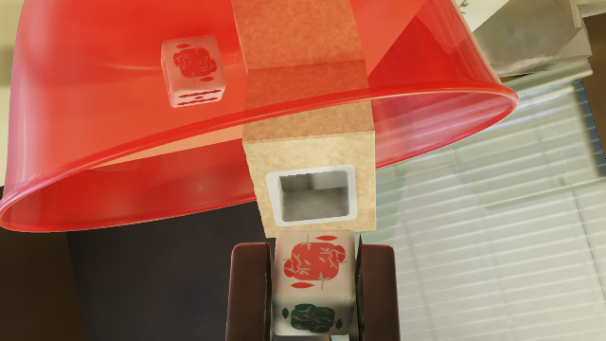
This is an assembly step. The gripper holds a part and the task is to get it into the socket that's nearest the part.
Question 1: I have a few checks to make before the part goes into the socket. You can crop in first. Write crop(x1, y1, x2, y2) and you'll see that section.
crop(160, 31, 470, 341)
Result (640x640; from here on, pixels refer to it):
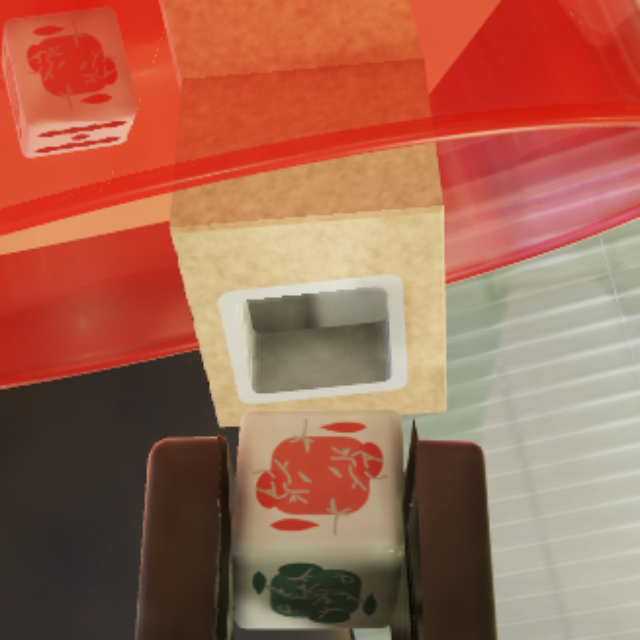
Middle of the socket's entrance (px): [316, 343]
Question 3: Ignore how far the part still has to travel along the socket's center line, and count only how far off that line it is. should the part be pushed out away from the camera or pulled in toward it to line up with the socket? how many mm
pushed out away from the camera, 6 mm
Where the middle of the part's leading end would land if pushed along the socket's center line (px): [315, 310]
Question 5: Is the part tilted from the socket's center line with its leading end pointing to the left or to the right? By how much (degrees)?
Right, 1 degree
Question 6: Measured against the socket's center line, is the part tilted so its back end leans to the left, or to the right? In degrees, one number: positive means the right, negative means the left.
-1
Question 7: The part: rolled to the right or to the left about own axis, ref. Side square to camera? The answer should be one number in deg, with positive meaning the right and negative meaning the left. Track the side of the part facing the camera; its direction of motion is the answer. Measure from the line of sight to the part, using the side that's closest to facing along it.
2
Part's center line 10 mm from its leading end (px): [319, 537]
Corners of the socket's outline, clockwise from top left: [232, 297], [386, 286], [393, 384], [252, 394]
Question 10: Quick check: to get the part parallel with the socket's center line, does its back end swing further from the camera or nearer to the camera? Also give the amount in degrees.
Nearer, 1 degree
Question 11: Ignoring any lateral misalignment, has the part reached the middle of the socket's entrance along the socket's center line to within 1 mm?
No
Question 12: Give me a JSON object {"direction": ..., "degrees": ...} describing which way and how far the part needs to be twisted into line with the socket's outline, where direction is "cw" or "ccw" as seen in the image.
{"direction": "ccw", "degrees": 7}
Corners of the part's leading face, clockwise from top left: [240, 400], [403, 404], [390, 495], [243, 492]
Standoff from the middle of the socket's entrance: 1.9 cm
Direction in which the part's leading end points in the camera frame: [0.01, -0.75, 0.66]
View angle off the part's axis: 56 degrees
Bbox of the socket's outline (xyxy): [232, 286, 393, 394]
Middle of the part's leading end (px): [319, 450]
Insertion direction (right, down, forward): [-0.01, -0.74, 0.67]
